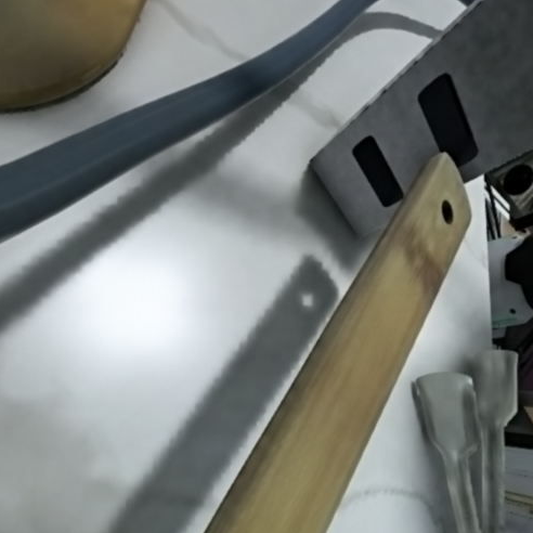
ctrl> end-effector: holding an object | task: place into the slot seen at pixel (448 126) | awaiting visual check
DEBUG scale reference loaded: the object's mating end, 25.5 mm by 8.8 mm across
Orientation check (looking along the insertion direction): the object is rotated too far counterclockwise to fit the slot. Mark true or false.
False
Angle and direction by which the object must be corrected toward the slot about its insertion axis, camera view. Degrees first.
2° counterclockwise
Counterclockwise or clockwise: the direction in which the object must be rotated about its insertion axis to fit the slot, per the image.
counterclockwise
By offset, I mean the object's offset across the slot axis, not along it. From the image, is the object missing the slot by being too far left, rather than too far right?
No
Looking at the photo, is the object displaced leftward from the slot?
No
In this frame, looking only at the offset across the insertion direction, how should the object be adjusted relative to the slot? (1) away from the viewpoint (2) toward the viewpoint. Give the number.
2
